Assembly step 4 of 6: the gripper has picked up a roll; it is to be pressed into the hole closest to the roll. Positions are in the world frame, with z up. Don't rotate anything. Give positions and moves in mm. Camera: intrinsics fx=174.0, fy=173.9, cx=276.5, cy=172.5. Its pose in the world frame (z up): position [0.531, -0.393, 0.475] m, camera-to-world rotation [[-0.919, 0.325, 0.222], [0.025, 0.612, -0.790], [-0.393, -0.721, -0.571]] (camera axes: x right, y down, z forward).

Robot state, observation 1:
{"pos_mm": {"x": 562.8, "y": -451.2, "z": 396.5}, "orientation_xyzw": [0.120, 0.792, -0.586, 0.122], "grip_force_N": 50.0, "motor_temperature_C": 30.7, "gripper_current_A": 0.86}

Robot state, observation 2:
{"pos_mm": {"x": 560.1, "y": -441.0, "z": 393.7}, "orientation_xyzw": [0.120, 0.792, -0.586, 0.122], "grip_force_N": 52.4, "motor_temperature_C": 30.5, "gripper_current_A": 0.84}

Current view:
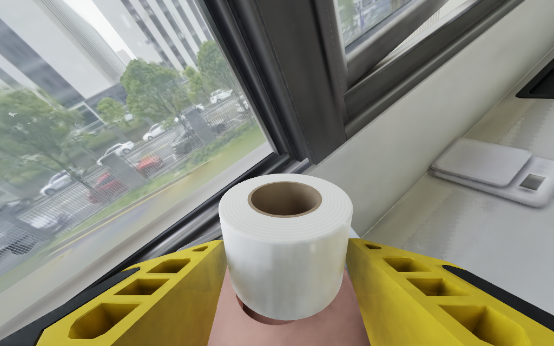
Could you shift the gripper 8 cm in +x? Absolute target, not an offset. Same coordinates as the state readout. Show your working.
Now at {"x": 560.1, "y": -441.0, "z": 393.7}
Move by {"x": 80.0, "y": 0.0, "z": 0.0}
x: 560.1 + 80.0 = 640.1
y: -441.0 + 0.0 = -441.0
z: 393.7 + 0.0 = 393.7
=> {"x": 640.1, "y": -441.0, "z": 393.7}
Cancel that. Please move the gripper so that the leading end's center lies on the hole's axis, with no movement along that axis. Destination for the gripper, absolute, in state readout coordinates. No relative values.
{"x": 568.5, "y": -454.5, "z": 391.7}
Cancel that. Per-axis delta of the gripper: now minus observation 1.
{"x": -2.7, "y": 10.2, "z": -2.8}
